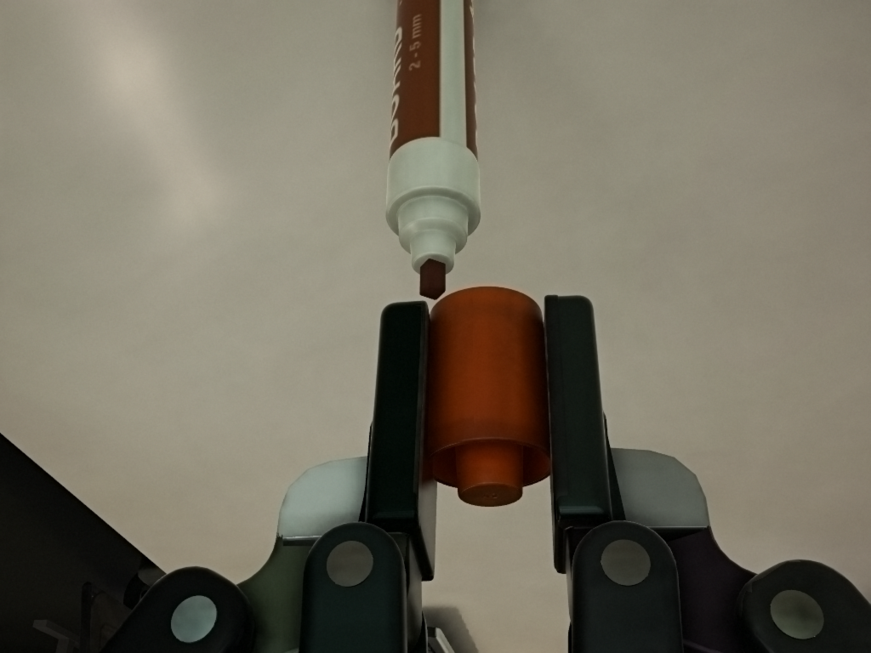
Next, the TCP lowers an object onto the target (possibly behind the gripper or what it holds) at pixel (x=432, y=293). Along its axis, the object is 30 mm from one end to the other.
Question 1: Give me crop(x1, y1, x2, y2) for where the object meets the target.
crop(280, 150, 620, 490)
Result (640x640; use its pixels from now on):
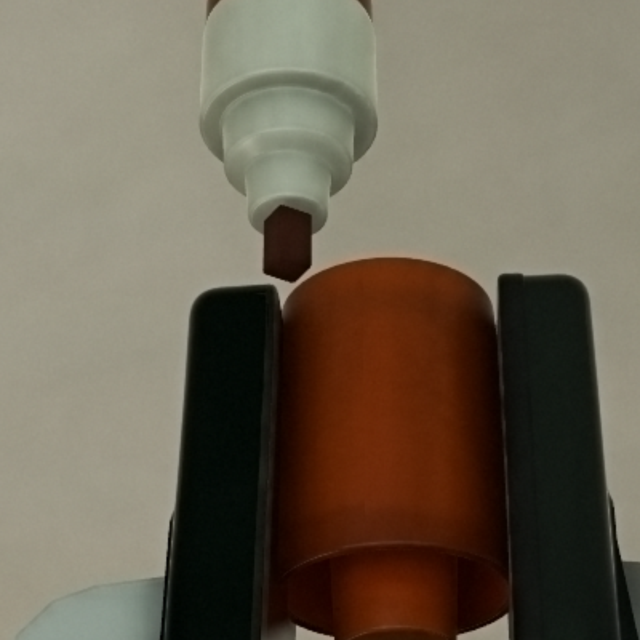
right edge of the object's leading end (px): [493, 314]
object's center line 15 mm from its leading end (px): [391, 472]
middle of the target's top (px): [287, 270]
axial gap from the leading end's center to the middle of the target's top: 10.8 mm
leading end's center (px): [386, 315]
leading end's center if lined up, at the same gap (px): [286, 370]

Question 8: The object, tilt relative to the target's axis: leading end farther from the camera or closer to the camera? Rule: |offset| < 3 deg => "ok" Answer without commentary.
ok

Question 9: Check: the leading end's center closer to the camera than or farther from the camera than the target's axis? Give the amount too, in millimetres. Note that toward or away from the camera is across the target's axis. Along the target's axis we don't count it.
9.1 mm closer
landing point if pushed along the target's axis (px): [383, 212]
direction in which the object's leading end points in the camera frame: [0.01, -0.85, 0.53]
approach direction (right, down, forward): [0.01, -0.85, 0.53]
